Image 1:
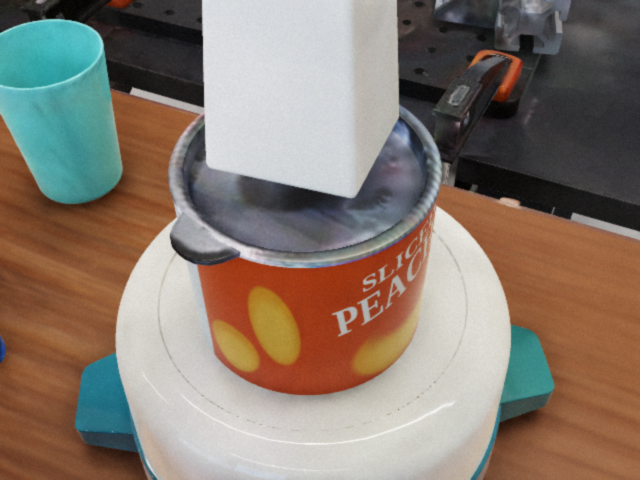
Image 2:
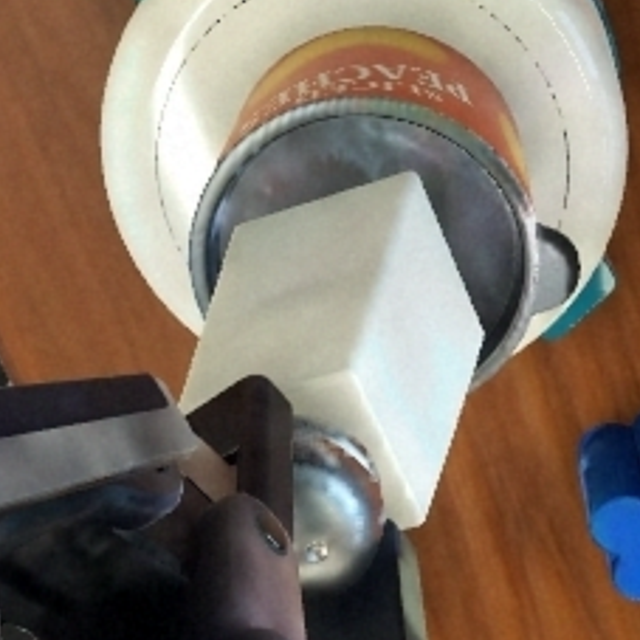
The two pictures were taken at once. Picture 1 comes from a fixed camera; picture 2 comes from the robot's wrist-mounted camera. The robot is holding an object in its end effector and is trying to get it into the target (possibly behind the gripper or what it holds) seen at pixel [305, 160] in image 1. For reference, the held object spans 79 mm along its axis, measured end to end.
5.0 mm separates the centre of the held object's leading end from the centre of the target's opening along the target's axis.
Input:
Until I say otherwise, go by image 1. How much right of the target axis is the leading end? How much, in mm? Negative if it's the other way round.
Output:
0.4
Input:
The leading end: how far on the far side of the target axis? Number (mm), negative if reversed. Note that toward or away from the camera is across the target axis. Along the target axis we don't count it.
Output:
0.3
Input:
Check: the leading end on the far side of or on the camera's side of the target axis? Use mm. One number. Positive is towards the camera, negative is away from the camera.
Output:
-0.3
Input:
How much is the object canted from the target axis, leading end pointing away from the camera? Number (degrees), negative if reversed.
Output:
-6.8
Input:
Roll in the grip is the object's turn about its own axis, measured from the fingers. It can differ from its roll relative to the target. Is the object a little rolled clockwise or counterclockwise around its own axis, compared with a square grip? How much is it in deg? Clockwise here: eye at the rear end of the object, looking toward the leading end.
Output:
clockwise, 13.7 degrees
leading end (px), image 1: (306, 143)
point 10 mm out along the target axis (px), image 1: (304, 126)
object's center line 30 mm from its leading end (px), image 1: (304, 20)
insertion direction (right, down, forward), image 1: [0.01, 0.67, 0.74]
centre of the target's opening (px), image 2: (366, 270)
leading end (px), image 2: (362, 280)
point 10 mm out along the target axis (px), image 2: (363, 292)
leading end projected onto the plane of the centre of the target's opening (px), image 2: (363, 269)
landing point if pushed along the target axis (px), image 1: (307, 159)
